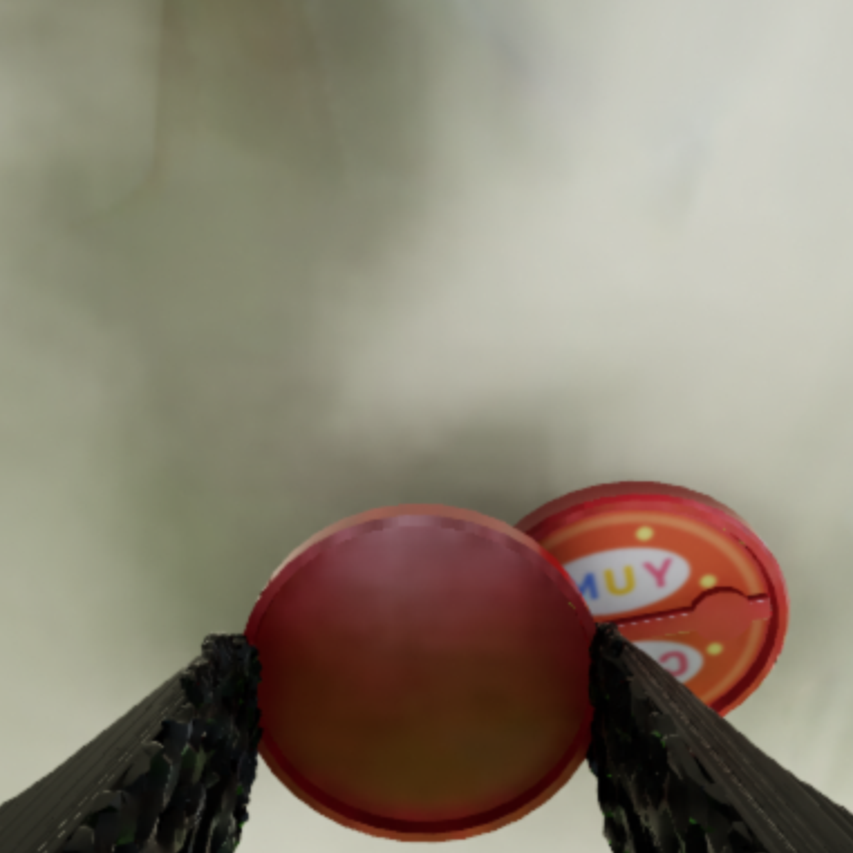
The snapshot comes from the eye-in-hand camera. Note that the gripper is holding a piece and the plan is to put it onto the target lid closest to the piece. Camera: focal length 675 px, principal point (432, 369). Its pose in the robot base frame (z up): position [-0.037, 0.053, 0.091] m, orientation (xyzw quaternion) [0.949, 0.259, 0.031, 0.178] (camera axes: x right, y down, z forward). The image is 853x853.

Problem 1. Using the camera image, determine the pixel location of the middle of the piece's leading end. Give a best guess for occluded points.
(421, 667)
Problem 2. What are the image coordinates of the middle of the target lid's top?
(629, 633)
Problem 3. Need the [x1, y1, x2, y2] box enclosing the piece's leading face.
[246, 501, 598, 816]
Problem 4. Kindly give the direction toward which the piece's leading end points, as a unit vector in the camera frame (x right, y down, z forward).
[0.02, -0.20, 0.98]
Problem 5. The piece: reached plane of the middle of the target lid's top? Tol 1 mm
No
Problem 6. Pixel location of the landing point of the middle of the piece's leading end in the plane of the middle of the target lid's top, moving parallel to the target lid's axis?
(425, 609)
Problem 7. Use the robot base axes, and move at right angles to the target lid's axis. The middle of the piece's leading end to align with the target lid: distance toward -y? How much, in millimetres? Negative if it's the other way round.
-13.0
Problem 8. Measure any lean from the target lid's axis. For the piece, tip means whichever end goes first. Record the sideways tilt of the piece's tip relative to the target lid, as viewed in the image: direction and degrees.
Left, 2.1°
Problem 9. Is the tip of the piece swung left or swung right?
It's swung left.
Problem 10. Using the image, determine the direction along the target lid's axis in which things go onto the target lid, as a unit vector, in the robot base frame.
[0.00, 0.00, -1.00]
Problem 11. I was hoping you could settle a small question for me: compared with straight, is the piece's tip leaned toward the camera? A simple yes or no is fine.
No
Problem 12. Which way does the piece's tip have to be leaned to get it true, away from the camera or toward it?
Toward
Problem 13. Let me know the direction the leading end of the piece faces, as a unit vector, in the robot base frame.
[0.07, -0.14, -0.99]
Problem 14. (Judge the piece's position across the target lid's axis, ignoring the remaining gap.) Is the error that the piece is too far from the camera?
No
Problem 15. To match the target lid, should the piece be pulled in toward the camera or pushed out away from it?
Pushed out
